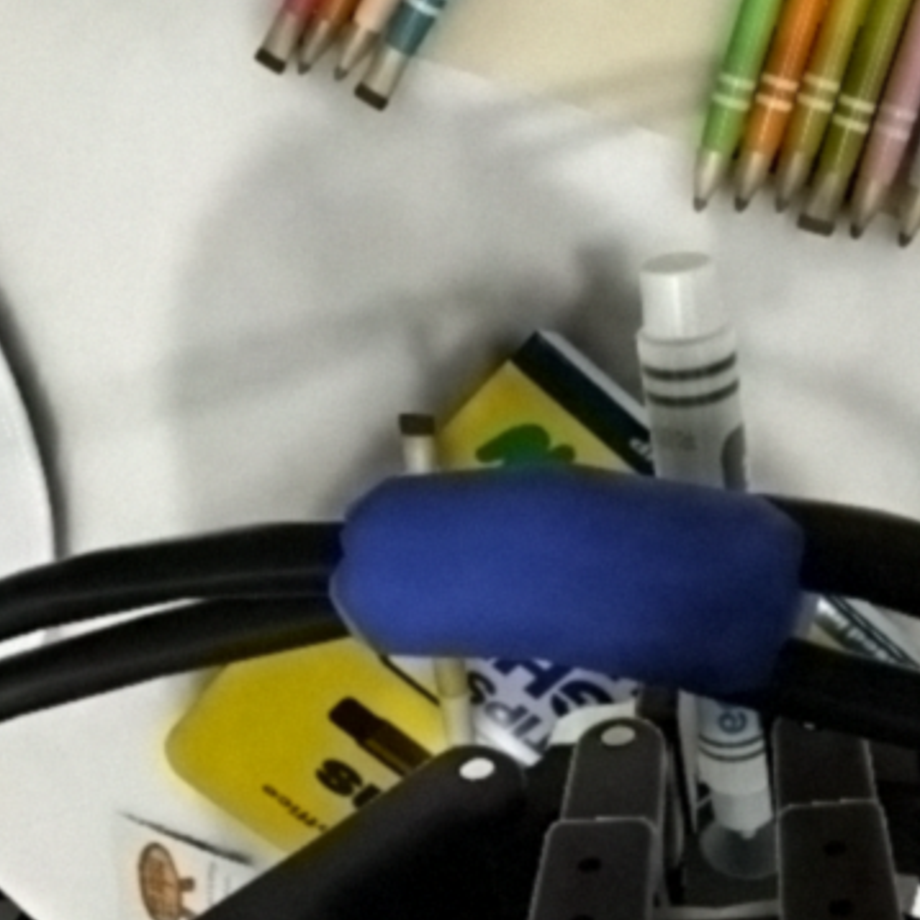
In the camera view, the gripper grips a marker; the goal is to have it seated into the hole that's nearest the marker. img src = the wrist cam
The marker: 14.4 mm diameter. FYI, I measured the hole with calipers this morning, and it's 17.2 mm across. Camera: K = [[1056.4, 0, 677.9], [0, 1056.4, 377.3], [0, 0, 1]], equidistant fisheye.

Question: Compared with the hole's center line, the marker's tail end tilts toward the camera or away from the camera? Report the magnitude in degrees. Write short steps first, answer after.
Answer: If it were straight, the marker would be seen about 43° from end-on
It's seen about 43° from end-on
Its tail end leans 43 - 43 = 0°
Answer: 0°
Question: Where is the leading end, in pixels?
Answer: [747, 835]
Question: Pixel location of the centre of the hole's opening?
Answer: [748, 842]
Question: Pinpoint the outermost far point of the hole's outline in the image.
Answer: [750, 811]
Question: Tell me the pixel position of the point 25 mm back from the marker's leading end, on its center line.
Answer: [736, 741]
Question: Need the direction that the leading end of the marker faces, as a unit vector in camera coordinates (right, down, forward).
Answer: [0.12, 0.92, 0.38]
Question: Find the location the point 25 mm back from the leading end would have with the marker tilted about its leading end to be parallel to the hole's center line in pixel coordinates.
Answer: [755, 740]
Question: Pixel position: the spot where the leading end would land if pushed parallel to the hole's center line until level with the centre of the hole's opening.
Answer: [747, 840]
